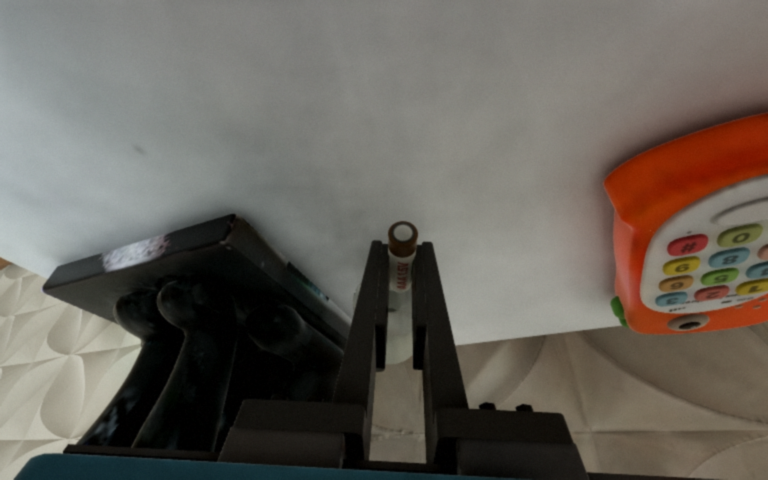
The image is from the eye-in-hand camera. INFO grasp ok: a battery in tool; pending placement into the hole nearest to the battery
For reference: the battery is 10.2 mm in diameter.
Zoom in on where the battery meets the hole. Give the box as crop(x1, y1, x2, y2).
crop(350, 220, 460, 330)
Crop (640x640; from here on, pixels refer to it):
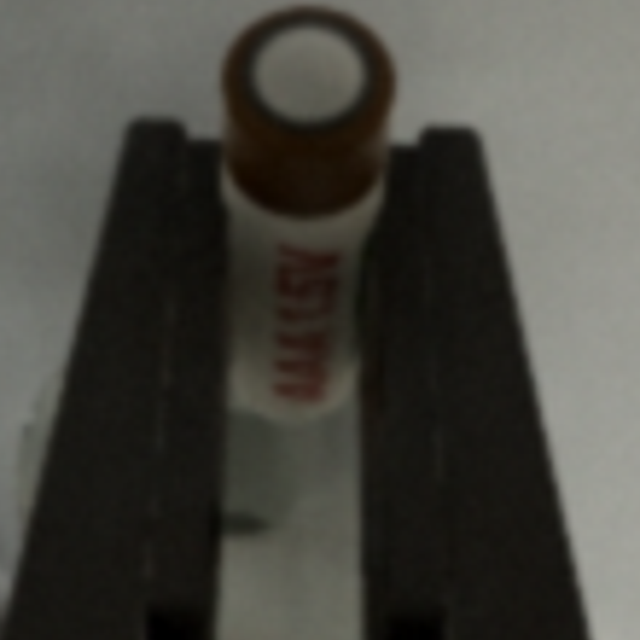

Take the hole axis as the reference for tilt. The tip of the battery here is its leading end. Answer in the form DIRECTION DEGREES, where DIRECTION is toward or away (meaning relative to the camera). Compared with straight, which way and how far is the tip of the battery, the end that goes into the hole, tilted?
away 9

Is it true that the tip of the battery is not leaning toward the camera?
Yes

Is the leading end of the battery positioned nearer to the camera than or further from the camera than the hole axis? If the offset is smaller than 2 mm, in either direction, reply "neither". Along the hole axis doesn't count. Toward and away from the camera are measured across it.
Further

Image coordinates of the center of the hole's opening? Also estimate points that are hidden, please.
(235, 471)

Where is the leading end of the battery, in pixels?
(292, 360)

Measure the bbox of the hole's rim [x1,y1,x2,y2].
[164, 409, 305, 536]

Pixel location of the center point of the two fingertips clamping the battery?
(298, 262)

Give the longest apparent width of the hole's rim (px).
142

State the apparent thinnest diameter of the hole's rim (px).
126

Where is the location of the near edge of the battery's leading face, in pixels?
(289, 423)

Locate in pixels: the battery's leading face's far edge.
(295, 299)

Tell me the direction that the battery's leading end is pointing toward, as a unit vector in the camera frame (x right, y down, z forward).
[0.02, 0.49, 0.87]

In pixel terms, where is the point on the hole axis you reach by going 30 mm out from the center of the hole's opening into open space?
(243, 262)

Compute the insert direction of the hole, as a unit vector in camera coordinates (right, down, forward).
[-0.01, 0.62, 0.79]

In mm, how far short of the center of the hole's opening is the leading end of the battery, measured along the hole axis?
11.6 mm

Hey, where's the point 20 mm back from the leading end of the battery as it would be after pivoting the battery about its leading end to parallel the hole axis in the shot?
(304, 208)

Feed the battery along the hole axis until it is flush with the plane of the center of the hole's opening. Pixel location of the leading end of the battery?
(286, 435)
